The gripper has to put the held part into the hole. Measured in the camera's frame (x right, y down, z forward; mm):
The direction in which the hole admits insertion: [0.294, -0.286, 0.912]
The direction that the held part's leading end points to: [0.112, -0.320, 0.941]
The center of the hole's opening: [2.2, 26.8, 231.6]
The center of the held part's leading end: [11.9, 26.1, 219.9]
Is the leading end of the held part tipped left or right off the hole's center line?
left
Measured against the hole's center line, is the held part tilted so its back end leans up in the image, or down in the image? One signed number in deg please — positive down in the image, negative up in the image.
1
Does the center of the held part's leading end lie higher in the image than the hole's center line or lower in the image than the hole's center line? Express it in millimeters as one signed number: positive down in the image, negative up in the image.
-4.2
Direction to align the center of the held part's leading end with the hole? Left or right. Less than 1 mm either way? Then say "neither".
left
